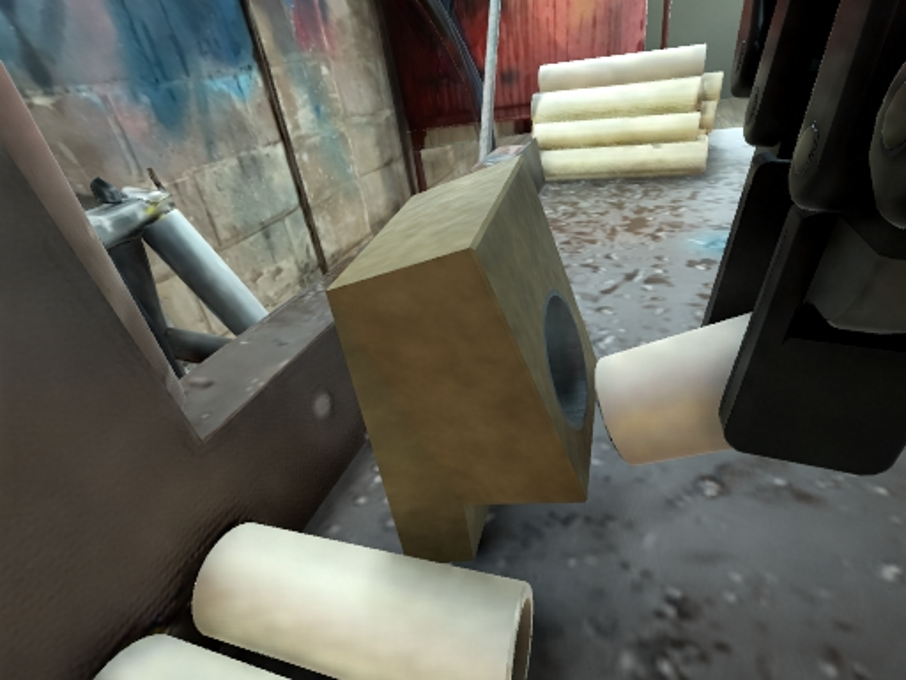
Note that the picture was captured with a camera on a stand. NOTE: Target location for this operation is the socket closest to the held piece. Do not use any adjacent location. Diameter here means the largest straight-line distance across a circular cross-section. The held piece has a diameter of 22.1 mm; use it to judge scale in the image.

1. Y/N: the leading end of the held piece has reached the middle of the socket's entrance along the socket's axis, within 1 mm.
No

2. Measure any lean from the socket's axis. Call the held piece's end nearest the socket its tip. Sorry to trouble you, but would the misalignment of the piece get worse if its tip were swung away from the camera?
Yes

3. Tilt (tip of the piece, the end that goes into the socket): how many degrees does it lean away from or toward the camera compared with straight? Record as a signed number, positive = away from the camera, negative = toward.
6°

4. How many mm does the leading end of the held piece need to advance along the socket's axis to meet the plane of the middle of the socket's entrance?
6.3 mm

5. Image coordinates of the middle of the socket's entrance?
[567, 358]

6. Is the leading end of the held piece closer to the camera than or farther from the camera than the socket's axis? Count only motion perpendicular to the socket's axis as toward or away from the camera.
Farther

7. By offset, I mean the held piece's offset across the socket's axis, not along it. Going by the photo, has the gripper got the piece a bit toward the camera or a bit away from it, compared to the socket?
A bit away from the camera, 7.3 mm.

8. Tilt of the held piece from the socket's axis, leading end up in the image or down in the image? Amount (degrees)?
7° down

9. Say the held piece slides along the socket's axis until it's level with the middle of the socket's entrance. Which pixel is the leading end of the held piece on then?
[586, 413]

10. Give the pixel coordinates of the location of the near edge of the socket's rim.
[547, 357]

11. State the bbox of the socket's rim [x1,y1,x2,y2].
[545, 295, 586, 423]

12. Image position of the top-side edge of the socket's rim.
[557, 295]

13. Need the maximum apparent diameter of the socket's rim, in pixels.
130

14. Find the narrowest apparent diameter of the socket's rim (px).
35

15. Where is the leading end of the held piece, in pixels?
[617, 410]
